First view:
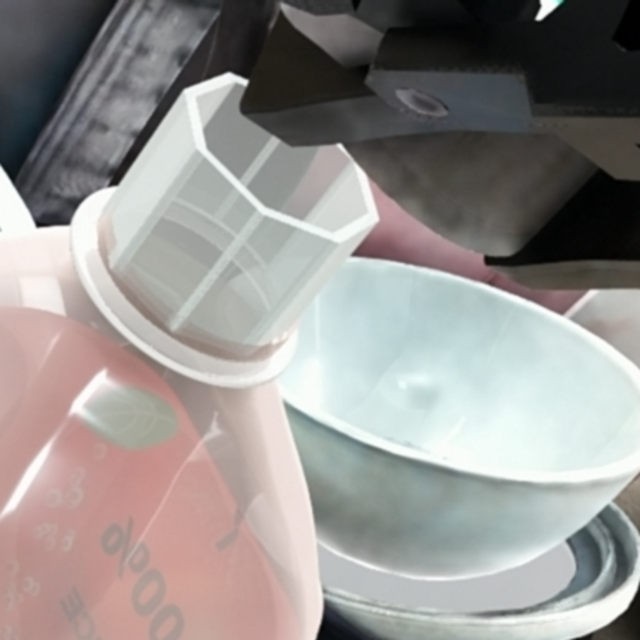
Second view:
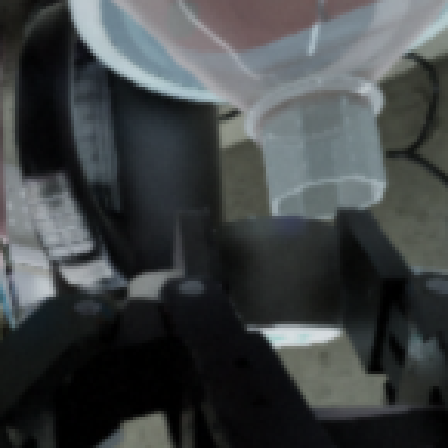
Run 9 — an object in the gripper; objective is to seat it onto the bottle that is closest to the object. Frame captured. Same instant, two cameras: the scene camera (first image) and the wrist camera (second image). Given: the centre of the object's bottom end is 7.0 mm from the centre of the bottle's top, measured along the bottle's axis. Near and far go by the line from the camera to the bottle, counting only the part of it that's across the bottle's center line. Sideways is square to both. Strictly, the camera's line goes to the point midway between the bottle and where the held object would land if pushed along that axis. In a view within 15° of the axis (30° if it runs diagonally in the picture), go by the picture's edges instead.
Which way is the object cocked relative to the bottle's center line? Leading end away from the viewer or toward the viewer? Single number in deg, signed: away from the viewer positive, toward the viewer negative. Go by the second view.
-1
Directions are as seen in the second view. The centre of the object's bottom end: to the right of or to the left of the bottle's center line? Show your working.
Leading end at [266, 237], bottle at [326, 201]
Gap along the axis ≈ 7.0 mm
Pushed straight on, it lands at [263, 209]
Its miss has a component of 64.4 px to the left
Scale that way ≈ 4.41 px/mm
Offset = 64.4 / 4.41 = 14.6 mm
=> left
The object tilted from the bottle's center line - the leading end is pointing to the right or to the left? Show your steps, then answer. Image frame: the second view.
Leading end at [266, 237]
20 mm back along its center line: [270, 322]
If it were straight, that would be at [277, 321]
The difference has a component of 7.0 px to the left
At about 4.48 px/mm, that's 7.0 / 4.48 = 1.6 mm
Its tail end leans asin(1.6 / 20) = 5° that way, so its leading end points to the right
=> right
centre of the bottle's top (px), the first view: [283, 154]
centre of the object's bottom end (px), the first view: [419, 153]
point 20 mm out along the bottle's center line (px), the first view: [386, 21]
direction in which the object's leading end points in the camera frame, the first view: [-0.56, 0.58, 0.59]
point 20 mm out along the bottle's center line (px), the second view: [339, 283]
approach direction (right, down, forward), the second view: [-0.07, -0.97, 0.23]
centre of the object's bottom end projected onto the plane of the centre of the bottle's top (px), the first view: [384, 195]
